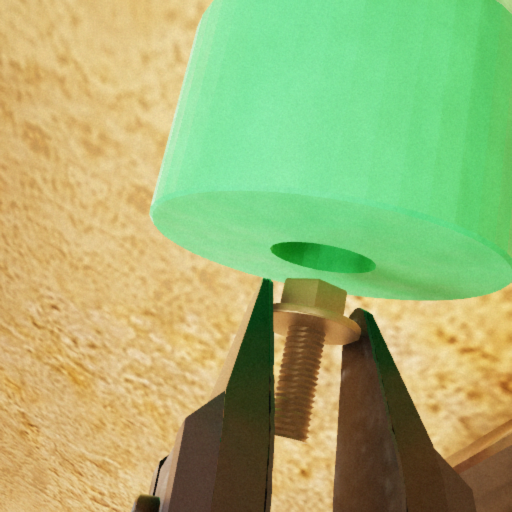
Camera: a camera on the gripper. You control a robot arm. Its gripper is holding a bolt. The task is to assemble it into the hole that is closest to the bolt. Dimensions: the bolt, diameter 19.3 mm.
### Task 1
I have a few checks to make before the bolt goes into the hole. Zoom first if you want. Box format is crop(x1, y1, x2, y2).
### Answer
crop(150, 160, 460, 470)
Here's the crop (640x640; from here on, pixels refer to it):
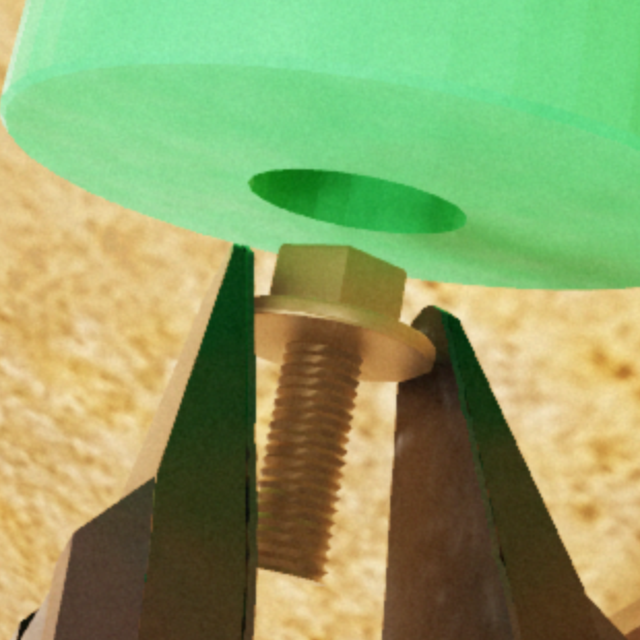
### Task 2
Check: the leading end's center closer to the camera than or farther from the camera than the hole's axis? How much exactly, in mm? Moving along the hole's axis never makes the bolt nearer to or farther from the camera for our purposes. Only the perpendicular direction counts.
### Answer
2 mm closer
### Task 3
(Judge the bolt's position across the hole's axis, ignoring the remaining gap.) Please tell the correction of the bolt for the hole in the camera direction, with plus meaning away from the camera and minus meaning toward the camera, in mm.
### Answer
+2 mm
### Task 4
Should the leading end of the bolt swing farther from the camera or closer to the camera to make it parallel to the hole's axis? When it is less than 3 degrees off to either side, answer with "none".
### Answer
closer
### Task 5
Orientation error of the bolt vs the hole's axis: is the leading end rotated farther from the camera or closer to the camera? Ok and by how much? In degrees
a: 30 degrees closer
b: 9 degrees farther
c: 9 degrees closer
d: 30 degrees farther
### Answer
b
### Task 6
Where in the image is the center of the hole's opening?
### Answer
(355, 203)
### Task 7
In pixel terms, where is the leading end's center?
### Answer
(339, 266)
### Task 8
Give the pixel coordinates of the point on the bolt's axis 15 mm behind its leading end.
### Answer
(309, 427)
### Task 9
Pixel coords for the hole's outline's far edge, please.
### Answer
(351, 227)
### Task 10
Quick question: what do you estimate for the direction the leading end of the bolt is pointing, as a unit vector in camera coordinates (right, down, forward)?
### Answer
[0.21, -0.90, 0.37]
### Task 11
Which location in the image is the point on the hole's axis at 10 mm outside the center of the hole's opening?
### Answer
(337, 306)
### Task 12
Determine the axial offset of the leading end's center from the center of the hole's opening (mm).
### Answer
7
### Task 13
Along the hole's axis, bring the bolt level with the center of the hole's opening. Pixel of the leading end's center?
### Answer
(351, 198)
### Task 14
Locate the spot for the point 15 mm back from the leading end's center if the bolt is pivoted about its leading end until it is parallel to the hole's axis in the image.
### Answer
(309, 430)
